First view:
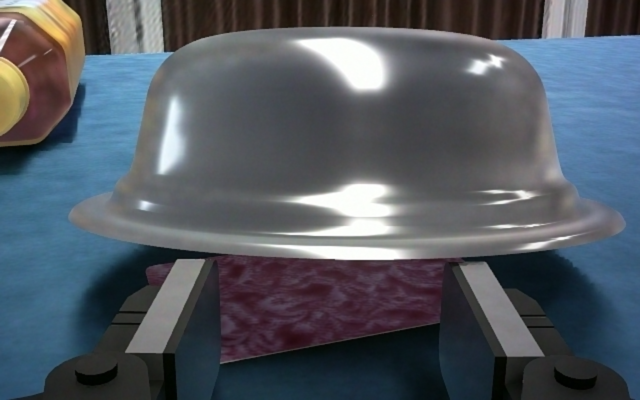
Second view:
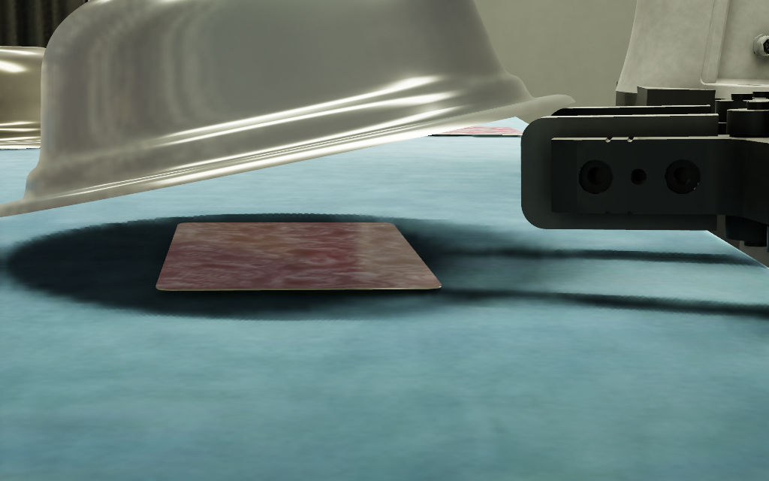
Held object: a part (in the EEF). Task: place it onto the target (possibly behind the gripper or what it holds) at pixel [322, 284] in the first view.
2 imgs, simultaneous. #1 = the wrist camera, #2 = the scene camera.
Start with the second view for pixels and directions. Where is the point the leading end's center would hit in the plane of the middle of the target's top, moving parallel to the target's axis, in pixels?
(283, 245)
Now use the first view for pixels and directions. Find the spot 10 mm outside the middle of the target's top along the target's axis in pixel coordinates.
(322, 250)
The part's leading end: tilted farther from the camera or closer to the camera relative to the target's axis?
closer
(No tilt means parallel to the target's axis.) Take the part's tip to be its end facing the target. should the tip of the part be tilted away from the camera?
yes
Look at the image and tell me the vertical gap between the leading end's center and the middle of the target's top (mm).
20.6
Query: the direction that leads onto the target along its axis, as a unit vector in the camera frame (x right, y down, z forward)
[0.01, 0.94, 0.33]
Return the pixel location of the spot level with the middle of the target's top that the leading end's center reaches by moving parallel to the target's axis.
(343, 278)
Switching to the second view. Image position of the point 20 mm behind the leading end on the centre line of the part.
(266, 73)
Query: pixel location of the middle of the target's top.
(292, 250)
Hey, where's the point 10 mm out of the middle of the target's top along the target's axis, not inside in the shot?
(292, 207)
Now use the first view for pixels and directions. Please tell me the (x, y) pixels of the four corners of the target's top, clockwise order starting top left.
(142, 266), (421, 227), (525, 306), (173, 371)
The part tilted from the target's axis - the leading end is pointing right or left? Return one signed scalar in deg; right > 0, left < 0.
-1
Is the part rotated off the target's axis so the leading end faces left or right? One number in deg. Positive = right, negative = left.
-1
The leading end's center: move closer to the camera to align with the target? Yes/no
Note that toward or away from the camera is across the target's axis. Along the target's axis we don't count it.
yes
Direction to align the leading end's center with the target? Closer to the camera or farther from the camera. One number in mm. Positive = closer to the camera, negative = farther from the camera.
4.1
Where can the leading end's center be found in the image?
(343, 206)
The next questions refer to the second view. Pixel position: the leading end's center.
(283, 158)
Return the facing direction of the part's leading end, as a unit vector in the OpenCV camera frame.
[0.19, 0.98, 0.10]
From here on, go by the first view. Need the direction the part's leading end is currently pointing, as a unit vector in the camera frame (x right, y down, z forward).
[-0.01, 0.99, 0.12]
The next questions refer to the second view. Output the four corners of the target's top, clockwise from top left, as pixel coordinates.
(177, 222), (393, 222), (446, 287), (152, 289)
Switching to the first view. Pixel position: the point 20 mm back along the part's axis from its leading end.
(344, 130)
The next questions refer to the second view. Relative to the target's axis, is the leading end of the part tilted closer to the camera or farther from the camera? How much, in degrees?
4° closer
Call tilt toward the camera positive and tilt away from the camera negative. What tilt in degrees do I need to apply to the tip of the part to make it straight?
-4°
